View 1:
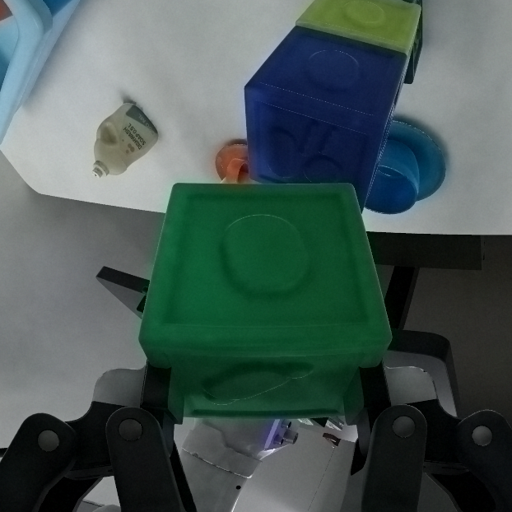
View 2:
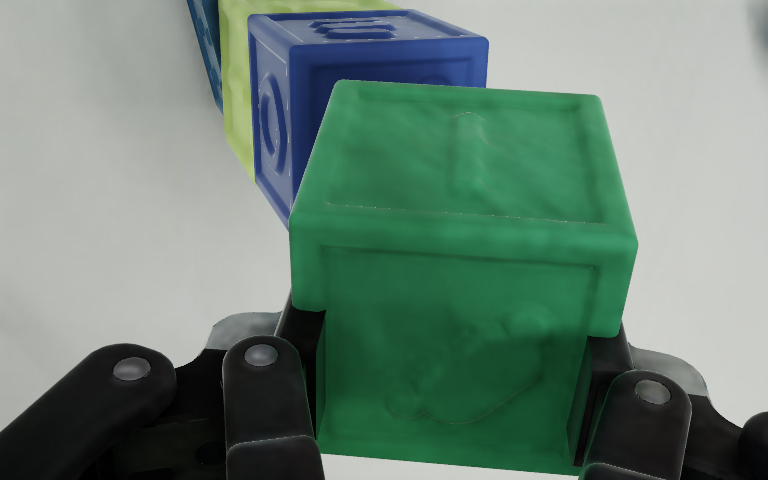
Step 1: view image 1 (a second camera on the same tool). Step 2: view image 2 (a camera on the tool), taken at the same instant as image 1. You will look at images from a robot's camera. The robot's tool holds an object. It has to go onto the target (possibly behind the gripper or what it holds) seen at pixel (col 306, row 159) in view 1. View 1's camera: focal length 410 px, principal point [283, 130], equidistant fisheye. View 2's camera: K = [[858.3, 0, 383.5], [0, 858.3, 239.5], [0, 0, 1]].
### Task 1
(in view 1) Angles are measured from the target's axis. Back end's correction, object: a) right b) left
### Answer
b
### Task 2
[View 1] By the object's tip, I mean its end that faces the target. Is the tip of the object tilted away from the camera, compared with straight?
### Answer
Yes
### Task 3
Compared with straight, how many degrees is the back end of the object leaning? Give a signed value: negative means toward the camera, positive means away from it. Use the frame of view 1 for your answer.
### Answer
-18°
